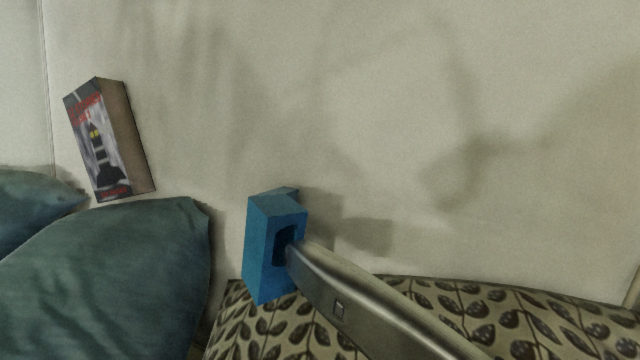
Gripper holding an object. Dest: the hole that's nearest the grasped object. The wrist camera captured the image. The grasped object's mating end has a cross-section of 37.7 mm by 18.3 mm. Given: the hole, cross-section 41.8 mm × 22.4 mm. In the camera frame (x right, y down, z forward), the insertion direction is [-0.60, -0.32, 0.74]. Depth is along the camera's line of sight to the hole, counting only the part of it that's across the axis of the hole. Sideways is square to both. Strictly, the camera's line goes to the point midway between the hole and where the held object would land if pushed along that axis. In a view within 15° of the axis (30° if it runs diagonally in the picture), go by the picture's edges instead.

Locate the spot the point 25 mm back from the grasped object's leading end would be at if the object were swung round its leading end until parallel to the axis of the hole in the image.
(304, 268)

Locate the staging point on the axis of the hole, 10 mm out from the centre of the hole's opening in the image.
(290, 253)

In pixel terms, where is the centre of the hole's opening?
(284, 246)

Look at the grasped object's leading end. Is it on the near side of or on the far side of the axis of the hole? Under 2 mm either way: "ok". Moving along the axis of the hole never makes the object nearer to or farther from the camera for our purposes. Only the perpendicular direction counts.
far side

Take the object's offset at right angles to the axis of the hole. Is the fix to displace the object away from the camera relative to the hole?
No

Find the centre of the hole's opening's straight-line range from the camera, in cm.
20.1 cm

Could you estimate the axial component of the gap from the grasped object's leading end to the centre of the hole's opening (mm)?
2.4

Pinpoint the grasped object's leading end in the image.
(288, 251)

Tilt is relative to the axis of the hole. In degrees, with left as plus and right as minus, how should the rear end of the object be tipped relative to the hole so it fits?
+6°

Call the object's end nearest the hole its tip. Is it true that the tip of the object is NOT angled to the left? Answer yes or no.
no

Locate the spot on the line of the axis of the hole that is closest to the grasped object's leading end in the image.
(286, 248)

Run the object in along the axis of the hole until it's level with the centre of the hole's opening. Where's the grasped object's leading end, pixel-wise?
(287, 249)

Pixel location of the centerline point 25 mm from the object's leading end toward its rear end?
(306, 266)
